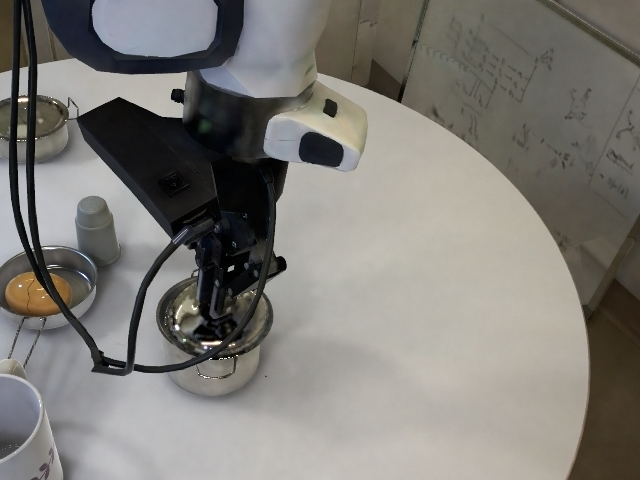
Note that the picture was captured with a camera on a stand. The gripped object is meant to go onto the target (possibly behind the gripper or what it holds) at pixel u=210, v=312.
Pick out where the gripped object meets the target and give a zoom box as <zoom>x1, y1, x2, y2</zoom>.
<zoom>130, 200, 360, 430</zoom>
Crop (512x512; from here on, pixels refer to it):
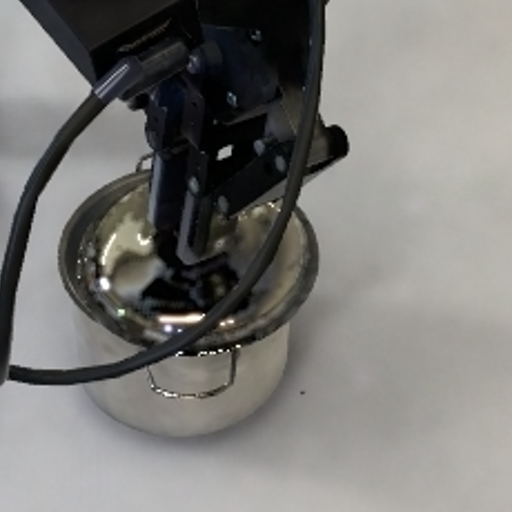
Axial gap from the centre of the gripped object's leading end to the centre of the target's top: 4.7 mm
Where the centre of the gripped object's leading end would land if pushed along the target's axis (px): (198, 266)

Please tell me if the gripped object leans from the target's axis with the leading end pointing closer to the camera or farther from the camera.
Farther

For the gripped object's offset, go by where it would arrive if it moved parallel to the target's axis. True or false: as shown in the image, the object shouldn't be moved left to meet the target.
False
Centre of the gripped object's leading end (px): (198, 258)

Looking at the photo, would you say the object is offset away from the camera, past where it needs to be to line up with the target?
No

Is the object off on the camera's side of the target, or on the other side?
the camera's side
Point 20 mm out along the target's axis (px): (178, 215)
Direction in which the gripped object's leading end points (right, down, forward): [-0.04, 0.71, 0.70]
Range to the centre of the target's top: 67.5 cm

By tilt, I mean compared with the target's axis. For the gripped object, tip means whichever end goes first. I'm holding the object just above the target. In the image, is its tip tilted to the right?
Yes

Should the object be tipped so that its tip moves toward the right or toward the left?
Its tip should move toward the left.
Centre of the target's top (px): (179, 249)
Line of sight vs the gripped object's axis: 40°
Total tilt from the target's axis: 3°
